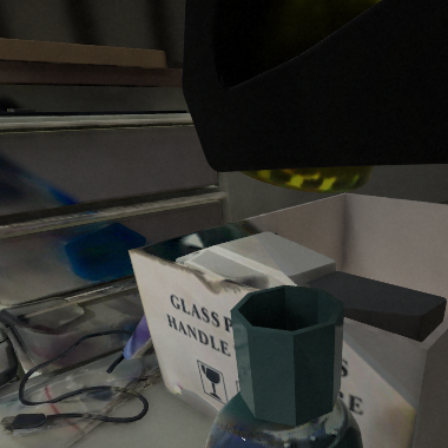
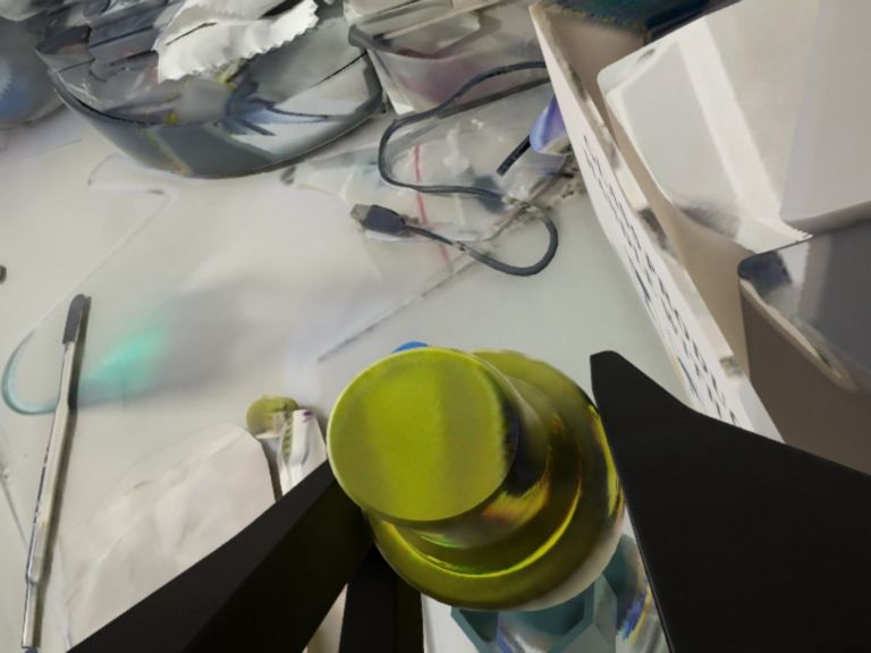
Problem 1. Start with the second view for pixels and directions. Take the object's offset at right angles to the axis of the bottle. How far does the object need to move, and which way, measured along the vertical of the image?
5 mm toward the bottom
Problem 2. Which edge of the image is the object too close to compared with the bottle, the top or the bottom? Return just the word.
top
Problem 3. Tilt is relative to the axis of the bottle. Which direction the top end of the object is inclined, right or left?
It is inclined to the right.
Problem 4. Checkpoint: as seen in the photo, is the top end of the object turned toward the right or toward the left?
right
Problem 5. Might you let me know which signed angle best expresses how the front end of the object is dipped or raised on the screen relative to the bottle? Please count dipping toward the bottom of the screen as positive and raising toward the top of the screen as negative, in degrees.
-15°
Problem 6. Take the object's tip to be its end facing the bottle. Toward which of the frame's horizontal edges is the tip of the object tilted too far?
Toward the top edge
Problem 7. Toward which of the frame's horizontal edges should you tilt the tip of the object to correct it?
Toward the bottom edge
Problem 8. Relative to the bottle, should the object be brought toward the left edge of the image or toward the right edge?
It should be brought toward the left edge.
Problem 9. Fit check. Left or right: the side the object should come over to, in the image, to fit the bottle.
Left
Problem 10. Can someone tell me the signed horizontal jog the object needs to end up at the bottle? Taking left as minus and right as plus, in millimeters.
-5 mm
